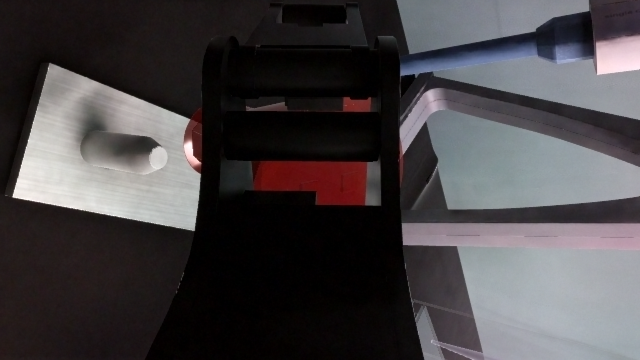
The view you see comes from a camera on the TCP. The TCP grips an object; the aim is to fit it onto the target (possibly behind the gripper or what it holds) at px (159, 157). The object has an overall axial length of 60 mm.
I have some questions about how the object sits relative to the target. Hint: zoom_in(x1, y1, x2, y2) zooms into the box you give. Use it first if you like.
zoom_in(140, 50, 300, 210)
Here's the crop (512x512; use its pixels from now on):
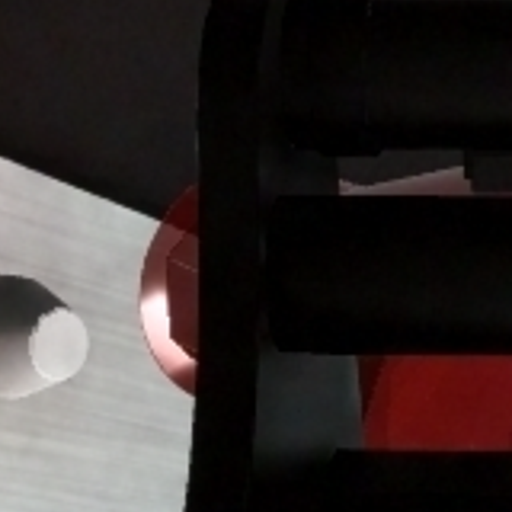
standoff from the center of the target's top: 24.9 mm

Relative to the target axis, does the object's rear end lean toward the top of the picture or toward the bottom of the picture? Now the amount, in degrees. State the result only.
down, 9.6 degrees

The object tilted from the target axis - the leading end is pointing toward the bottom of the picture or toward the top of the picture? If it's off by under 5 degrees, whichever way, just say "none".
up
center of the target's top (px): [61, 344]

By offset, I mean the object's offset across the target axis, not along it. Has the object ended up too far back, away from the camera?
Yes

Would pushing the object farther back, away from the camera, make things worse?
Yes

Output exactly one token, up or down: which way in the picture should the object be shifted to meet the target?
down

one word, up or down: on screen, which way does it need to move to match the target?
down

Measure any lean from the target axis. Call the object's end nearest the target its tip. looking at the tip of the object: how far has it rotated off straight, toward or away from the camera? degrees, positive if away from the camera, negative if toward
+13.1°

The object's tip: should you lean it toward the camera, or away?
toward
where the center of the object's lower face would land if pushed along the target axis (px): [97, 267]
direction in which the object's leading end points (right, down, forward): [-0.63, -0.27, 0.73]
